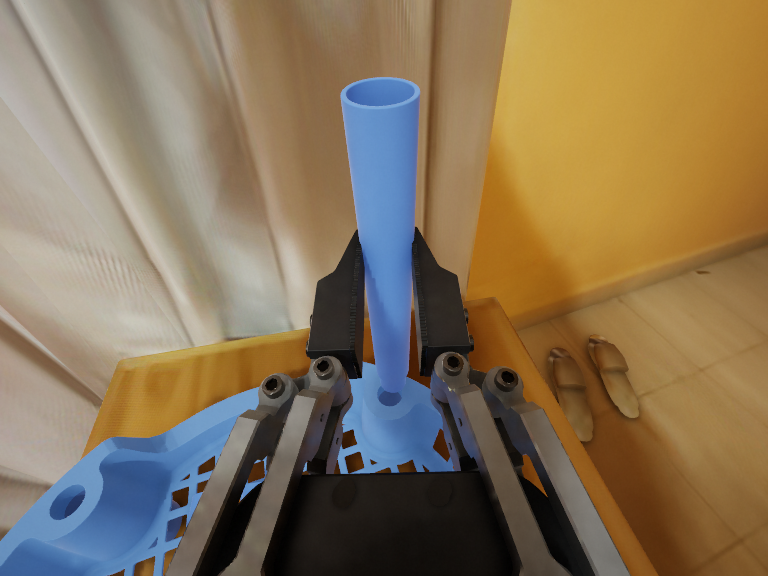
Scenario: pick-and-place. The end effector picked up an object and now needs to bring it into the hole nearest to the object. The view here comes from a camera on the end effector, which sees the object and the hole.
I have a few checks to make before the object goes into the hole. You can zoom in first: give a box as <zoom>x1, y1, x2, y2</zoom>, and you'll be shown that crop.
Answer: <zoom>320, 310, 460, 450</zoom>
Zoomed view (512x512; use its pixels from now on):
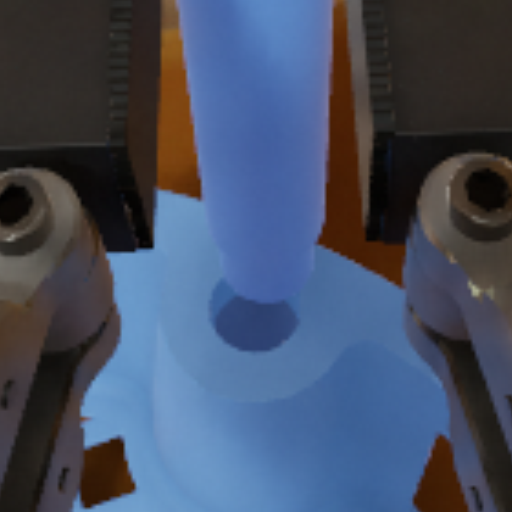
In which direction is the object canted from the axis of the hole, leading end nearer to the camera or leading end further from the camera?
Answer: Further
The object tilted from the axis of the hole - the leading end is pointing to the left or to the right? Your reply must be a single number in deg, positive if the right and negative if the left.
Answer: 0
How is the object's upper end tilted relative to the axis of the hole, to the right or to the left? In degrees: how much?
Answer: 0°
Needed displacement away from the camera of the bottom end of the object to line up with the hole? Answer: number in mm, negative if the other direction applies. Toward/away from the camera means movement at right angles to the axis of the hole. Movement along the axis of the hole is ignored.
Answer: 0.6
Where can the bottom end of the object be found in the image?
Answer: (267, 259)
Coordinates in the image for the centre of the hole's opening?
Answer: (255, 307)
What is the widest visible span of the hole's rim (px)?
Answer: 92 px
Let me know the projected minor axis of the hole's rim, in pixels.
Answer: 87 px
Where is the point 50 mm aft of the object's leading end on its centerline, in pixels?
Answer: (261, 127)
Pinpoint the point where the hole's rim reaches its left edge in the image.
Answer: (209, 309)
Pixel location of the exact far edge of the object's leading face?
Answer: (264, 215)
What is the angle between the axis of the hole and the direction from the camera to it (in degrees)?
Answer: 26°
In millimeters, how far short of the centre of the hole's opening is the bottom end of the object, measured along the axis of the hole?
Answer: 21.3 mm
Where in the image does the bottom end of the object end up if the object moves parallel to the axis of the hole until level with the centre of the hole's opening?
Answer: (268, 309)
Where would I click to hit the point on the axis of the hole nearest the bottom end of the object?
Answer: (252, 256)
